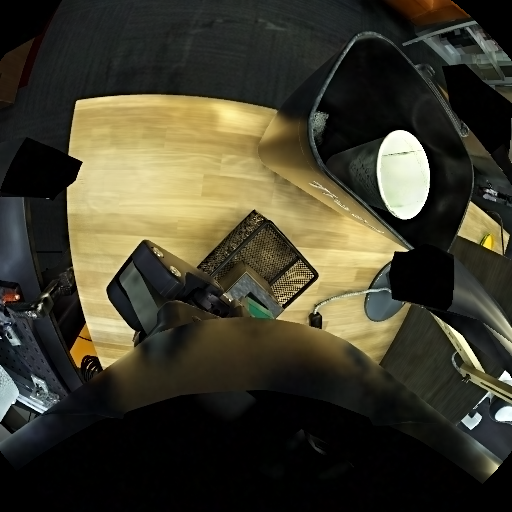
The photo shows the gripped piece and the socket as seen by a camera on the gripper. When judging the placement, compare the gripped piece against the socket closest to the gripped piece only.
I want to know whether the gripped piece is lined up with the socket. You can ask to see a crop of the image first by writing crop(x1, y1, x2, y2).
crop(210, 230, 310, 330)
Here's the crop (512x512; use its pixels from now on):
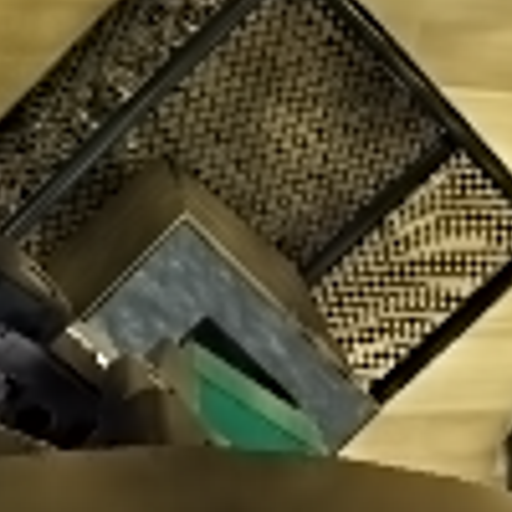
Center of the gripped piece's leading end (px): [209, 442]
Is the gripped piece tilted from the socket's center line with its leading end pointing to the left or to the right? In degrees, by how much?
Unclear from this view: somewhere between 16° left and 28° right. A closer look or another angle would help.
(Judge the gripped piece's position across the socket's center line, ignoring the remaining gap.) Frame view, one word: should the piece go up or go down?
down
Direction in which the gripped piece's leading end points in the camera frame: [-0.02, 0.02, 1.00]
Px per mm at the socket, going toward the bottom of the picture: 4.8
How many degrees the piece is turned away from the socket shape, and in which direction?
10° counterclockwise
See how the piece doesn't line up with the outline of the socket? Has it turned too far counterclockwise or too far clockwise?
counterclockwise
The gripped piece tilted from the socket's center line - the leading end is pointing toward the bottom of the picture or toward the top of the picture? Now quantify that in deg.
Can't tell exactly from this view: probably between 26° up and 19° down. A closer look or another angle would help.
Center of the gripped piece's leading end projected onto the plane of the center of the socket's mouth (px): [208, 388]
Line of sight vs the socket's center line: 12°
